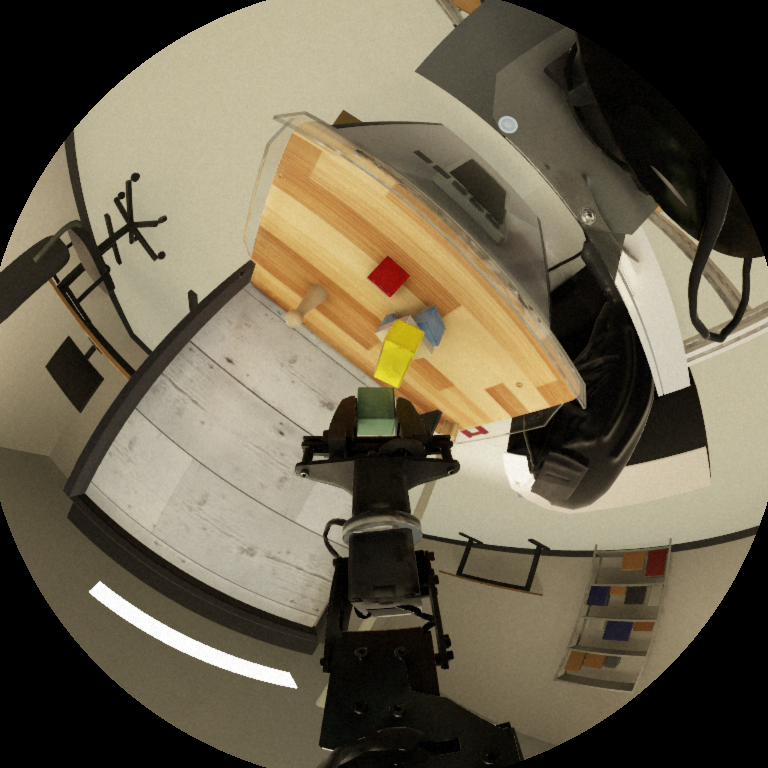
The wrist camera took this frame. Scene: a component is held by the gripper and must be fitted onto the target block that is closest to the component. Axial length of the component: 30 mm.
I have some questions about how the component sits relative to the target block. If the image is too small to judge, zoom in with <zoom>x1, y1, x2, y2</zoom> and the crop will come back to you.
<zoom>330, 320, 450, 440</zoom>
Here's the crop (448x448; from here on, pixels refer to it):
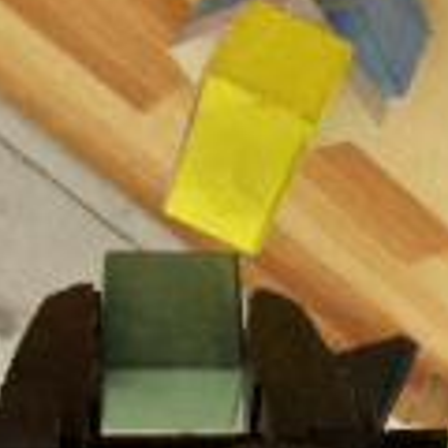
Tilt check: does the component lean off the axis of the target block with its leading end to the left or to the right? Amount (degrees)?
23.8° left
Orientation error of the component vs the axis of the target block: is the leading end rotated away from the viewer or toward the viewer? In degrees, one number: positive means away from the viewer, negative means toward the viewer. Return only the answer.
9.2
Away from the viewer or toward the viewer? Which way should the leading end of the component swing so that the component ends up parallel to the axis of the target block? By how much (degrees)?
9.2° toward
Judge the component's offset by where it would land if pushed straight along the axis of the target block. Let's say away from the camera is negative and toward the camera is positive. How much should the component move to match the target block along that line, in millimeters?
+3.4 mm
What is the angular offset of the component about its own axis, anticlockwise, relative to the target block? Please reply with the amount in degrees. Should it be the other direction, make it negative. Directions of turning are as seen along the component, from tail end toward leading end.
8.3
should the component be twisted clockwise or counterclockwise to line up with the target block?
clockwise
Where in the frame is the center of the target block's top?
[230, 174]
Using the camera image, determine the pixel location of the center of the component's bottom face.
[169, 286]
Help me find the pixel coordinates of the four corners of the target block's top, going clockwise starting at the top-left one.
[200, 72], [316, 127], [254, 259], [159, 213]
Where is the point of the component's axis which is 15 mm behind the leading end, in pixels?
[170, 343]
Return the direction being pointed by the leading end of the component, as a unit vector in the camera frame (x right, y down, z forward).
[-0.04, -0.80, 0.60]
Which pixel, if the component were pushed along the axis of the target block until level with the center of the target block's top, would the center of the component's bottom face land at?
[225, 181]
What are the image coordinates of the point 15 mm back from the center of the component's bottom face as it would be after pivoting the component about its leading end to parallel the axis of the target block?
[141, 339]
